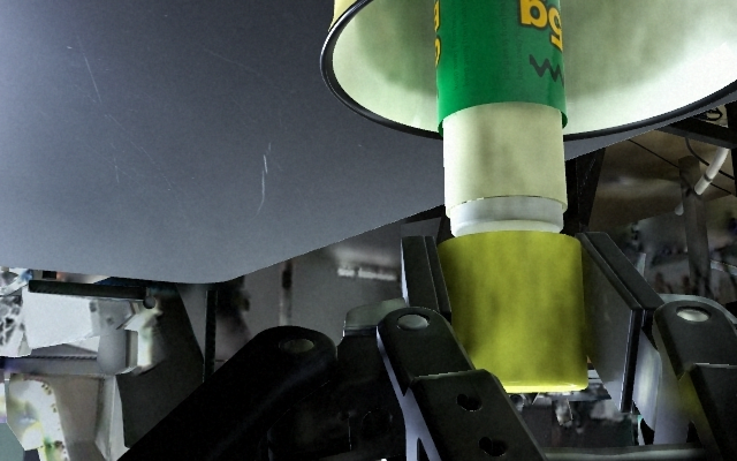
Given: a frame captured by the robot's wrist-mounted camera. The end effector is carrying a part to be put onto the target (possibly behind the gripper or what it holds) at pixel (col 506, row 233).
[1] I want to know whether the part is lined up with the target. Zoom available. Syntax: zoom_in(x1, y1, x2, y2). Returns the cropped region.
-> zoom_in(330, 130, 650, 450)
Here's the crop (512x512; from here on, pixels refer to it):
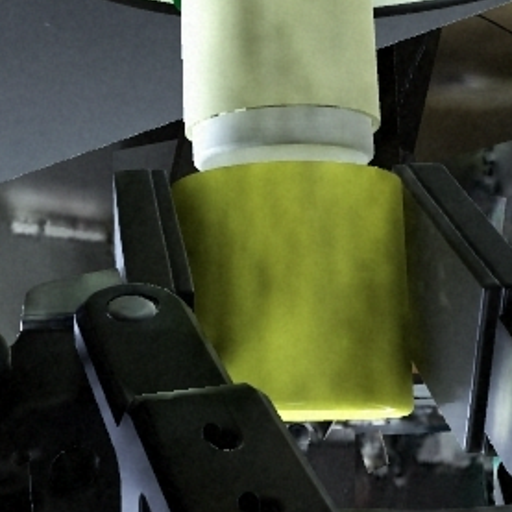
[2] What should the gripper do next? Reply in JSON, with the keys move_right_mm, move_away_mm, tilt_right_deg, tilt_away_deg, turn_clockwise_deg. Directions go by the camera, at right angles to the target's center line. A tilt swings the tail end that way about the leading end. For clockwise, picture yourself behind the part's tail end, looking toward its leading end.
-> {"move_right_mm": 0.0, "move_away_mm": 7.9, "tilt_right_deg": 0, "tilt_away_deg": 1, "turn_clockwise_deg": 0}
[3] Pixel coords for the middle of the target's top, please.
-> x=283, y=164
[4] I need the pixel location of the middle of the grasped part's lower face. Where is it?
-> x=283, y=187
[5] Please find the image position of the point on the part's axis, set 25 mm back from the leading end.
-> x=291, y=378
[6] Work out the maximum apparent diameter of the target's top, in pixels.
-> 180 px
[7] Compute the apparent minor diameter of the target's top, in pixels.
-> 40 px
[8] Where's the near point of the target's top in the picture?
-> x=282, y=143
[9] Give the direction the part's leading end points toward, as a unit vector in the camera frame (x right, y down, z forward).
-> [0.00, -0.97, 0.24]
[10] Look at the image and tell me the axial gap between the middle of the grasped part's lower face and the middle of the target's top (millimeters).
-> 4.9 mm
